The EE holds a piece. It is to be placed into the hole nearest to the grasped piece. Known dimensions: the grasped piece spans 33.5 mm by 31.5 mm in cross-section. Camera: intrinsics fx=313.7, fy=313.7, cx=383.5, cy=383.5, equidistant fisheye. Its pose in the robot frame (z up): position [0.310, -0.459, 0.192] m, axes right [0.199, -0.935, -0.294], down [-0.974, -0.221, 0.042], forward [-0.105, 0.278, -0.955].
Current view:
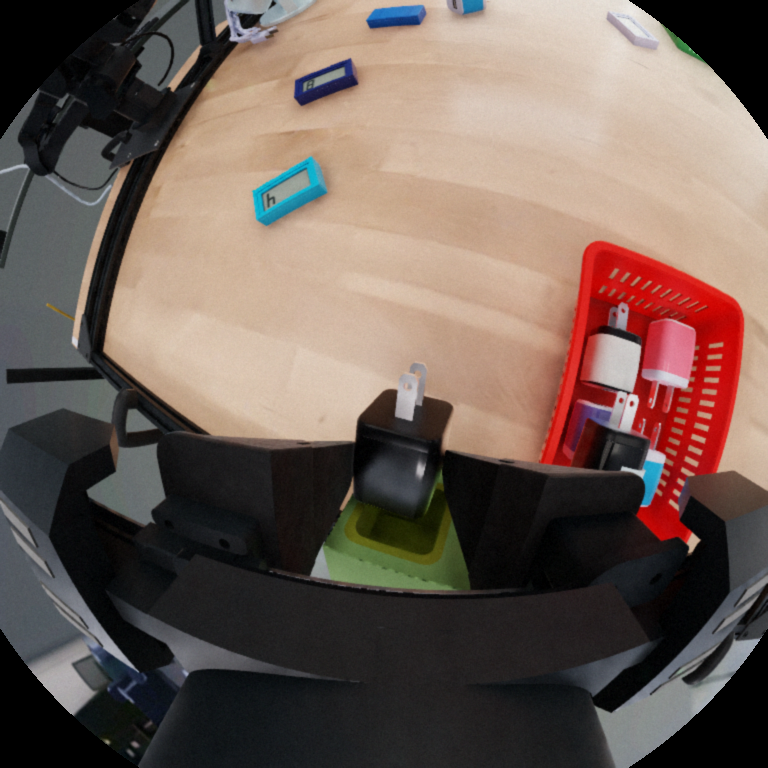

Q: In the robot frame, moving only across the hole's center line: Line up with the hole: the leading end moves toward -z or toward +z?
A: +z
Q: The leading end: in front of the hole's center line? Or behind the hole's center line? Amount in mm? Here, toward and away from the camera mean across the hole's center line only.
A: behind, 10 mm
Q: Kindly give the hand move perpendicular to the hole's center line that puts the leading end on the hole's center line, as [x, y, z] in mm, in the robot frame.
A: [-4.2, -6.0, 7.9]
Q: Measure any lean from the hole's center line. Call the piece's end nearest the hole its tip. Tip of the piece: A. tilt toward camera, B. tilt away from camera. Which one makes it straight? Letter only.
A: B
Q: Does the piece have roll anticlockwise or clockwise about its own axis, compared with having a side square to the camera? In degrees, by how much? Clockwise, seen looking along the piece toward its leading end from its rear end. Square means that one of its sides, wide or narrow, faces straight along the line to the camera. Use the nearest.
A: clockwise, 13.0°
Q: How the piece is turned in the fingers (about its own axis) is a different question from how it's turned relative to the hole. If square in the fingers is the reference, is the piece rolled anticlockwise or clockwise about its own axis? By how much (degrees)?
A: clockwise, 16.4°
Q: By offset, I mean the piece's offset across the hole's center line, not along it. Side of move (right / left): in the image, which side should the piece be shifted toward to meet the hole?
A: Right
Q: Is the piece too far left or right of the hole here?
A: left
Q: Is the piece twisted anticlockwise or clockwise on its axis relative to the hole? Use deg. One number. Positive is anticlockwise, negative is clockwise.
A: -1.5
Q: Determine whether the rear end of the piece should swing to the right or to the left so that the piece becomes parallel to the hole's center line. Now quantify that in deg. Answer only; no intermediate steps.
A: left, 1.4°
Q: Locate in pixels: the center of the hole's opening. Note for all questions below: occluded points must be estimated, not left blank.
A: x=404, y=512
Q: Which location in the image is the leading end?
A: x=397, y=489
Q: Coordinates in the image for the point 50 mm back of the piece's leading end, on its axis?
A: x=413, y=383
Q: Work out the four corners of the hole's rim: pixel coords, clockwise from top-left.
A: x=381, y=473, x=450, y=492, x=431, y=558, x=351, y=532
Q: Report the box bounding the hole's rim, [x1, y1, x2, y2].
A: [351, 473, 450, 558]
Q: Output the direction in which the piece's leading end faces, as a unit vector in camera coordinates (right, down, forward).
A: [-0.08, 0.91, 0.40]
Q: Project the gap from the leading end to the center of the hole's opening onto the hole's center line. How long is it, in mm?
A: 3 mm
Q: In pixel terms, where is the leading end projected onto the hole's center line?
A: x=404, y=508
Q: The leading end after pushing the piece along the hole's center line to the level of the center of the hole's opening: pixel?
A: x=397, y=492
